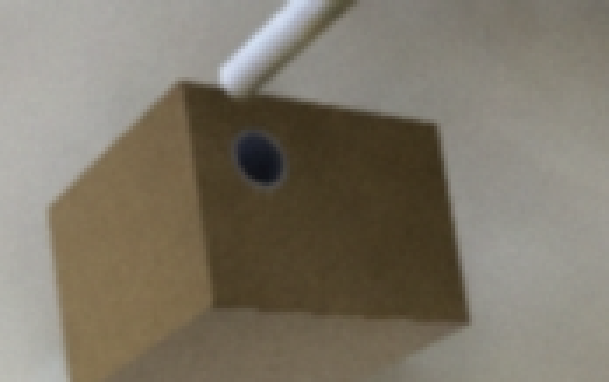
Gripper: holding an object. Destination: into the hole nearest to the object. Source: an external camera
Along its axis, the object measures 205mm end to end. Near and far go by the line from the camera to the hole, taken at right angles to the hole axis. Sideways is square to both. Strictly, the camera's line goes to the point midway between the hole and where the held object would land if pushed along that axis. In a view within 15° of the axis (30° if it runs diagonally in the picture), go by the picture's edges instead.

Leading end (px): (236, 82)
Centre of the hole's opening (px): (259, 159)
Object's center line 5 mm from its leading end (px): (261, 59)
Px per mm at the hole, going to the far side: 6.5
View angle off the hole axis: 41°
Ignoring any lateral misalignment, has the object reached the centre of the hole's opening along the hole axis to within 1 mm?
No
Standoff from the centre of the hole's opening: 5 mm
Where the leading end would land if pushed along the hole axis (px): (215, 101)
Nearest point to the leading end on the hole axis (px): (281, 141)
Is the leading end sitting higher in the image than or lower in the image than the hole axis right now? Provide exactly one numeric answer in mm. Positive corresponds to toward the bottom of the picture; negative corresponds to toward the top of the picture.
-8
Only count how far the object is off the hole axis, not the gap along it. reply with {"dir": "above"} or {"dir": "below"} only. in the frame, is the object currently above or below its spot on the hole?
{"dir": "above"}
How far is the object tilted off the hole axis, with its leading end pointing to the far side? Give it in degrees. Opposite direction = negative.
-5
